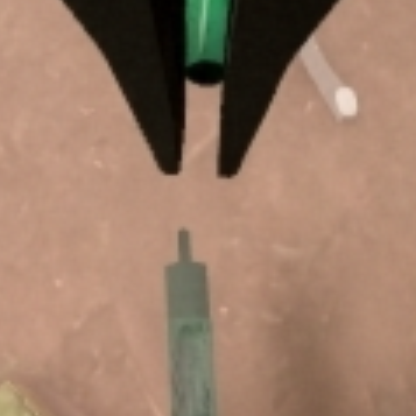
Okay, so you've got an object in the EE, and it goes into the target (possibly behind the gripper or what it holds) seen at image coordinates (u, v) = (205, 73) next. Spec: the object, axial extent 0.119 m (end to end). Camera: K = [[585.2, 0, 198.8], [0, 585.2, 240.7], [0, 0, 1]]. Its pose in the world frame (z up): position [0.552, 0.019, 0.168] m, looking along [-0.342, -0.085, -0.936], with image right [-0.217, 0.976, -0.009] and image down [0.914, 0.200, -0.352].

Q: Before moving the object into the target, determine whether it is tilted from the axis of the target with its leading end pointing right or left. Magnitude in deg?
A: 7° left
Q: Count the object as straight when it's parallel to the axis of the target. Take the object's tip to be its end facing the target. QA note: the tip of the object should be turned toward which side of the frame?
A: Right
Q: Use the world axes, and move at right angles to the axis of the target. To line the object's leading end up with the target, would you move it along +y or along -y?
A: +y
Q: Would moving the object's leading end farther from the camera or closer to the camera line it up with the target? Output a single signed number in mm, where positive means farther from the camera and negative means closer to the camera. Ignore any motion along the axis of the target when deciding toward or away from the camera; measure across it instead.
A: +1.5
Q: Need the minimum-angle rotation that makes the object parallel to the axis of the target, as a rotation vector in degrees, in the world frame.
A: [0, -1, -7]
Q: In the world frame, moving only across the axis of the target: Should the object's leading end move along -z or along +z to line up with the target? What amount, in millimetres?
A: 1.6 mm -z
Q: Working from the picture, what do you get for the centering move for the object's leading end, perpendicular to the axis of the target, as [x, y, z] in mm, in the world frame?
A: [-0.3, 2.0, -1.6]
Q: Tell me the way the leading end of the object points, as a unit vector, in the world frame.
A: [-0.96, -0.28, 0.01]
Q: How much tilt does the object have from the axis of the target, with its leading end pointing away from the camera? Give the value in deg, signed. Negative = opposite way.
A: 0
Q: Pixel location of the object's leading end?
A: (183, 228)
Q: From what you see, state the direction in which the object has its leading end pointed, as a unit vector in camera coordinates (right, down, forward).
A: [-0.06, -0.94, 0.34]
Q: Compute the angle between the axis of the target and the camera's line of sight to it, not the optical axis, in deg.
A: 53
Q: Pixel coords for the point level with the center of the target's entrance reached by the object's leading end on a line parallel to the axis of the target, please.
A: (195, 67)
